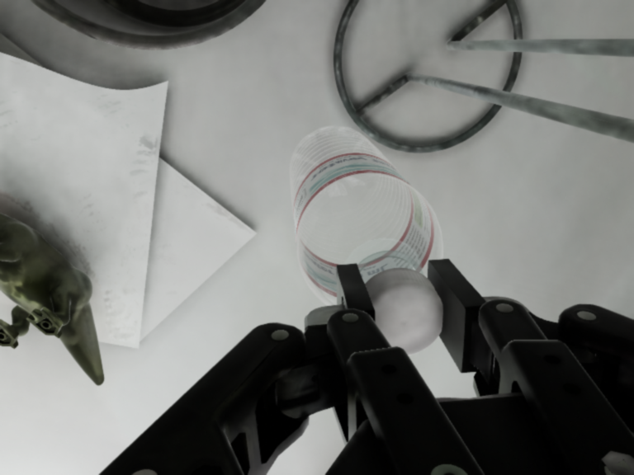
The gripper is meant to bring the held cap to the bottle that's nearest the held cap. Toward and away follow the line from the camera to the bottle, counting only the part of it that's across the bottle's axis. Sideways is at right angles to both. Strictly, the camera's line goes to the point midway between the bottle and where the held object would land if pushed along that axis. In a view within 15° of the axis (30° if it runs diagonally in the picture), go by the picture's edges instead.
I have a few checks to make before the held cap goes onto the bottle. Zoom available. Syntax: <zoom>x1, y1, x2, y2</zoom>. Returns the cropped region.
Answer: <zoom>310, 230, 450, 370</zoom>
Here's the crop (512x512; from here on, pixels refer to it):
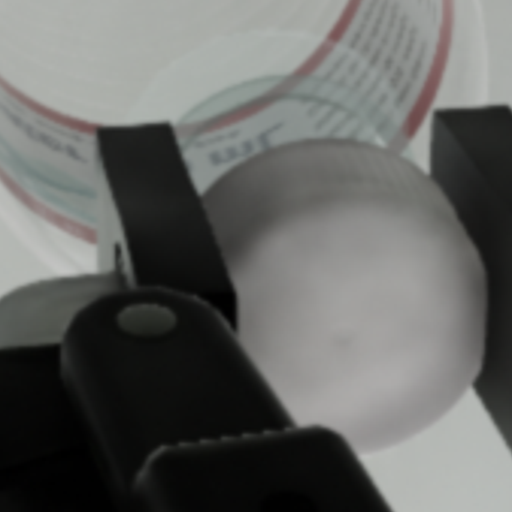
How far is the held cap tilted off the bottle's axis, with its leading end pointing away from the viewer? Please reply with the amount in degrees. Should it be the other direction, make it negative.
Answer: 3
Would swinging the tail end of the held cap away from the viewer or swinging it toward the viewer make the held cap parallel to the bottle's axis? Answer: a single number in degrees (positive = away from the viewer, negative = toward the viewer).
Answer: 3
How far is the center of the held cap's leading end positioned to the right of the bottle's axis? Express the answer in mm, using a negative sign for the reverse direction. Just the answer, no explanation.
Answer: 1
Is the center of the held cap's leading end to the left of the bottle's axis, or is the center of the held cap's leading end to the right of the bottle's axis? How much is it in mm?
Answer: 1 mm right
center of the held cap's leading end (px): (316,274)
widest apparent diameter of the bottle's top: 290 px
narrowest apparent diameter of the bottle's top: 243 px
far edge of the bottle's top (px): (331,319)
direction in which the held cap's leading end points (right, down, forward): [-0.06, -0.34, 0.94]
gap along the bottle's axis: 13 mm
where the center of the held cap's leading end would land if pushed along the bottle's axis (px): (285,208)
